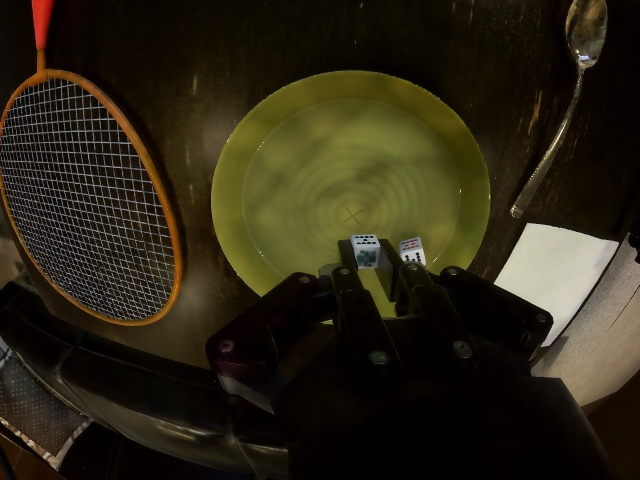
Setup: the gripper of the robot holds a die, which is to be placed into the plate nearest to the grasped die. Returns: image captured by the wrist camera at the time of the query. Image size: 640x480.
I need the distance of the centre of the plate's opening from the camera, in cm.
17.8 cm
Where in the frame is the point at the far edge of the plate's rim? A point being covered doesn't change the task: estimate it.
(363, 320)
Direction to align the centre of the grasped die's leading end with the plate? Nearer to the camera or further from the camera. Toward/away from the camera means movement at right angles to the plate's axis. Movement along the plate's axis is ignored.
nearer
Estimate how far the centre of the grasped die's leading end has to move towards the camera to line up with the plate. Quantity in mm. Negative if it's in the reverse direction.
9.4
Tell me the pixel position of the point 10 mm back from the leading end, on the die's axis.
(364, 253)
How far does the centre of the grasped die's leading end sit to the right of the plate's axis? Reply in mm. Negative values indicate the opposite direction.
3.9
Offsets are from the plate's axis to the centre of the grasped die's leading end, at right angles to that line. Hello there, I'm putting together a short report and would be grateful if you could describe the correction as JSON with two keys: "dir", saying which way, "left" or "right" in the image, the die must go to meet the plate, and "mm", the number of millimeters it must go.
{"dir": "left", "mm": 3.9}
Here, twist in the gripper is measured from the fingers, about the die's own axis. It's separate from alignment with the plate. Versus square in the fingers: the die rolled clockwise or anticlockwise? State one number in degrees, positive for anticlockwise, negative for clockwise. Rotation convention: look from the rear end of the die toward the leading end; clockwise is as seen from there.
-1
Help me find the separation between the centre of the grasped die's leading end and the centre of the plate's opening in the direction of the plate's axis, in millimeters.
9.4 mm
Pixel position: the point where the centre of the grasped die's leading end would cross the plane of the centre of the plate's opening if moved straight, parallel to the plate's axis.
(360, 237)
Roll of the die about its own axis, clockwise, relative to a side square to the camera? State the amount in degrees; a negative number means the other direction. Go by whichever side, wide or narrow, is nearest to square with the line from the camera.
20
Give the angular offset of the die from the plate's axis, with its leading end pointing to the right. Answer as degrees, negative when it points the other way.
-5
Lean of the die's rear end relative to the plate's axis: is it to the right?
yes
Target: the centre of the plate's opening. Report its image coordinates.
(353, 225)
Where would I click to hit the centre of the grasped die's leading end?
(361, 245)
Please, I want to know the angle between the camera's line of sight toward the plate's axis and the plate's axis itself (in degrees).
29°
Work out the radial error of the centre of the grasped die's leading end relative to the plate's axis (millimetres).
10.2 mm
